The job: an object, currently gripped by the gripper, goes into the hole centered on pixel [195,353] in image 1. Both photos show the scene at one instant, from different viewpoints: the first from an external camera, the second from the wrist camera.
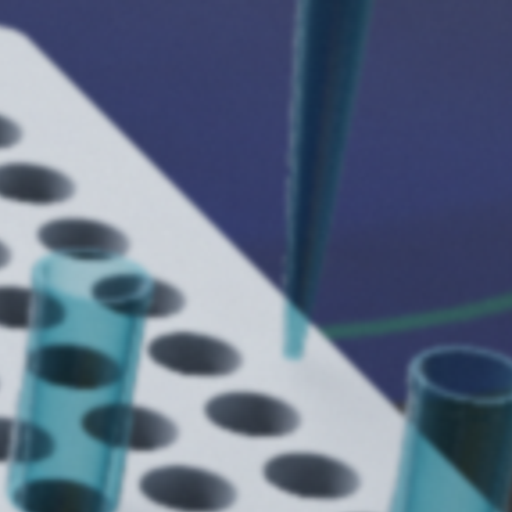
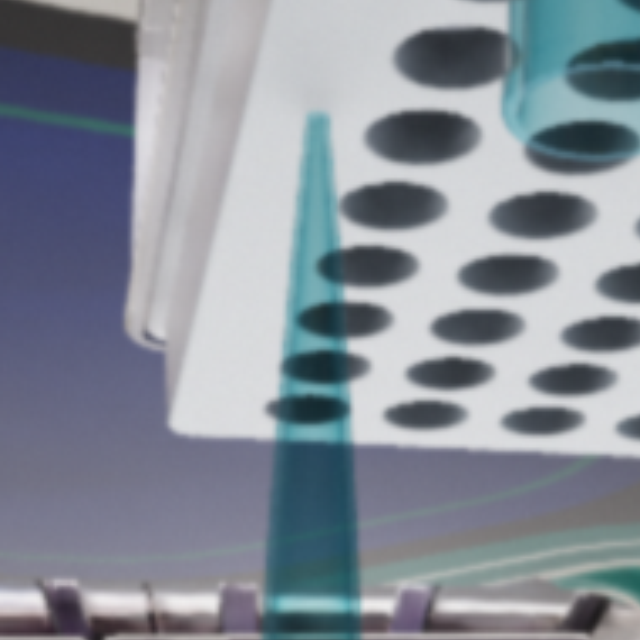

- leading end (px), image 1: (292, 357)
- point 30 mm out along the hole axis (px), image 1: (241, 4)
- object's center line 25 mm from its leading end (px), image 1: (328, 62)
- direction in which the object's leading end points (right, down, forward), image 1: [-0.09, 0.92, 0.38]
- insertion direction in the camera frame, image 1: [-0.10, 0.90, 0.41]
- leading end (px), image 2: (317, 116)
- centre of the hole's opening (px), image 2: (423, 138)
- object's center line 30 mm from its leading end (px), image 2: (312, 585)
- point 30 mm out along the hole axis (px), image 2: (426, 592)
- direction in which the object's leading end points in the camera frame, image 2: [0.01, -0.99, 0.10]
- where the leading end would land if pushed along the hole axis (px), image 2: (317, 112)
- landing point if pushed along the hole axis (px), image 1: (292, 359)
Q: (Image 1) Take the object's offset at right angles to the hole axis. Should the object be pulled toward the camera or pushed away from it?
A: pulled
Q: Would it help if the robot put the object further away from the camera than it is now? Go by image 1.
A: No
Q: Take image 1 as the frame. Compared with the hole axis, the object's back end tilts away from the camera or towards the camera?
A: away
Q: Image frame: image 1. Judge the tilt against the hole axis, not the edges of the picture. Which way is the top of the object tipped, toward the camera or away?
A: away
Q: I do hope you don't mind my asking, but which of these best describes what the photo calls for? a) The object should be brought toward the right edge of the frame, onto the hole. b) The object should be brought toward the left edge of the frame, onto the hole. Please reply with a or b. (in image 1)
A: b
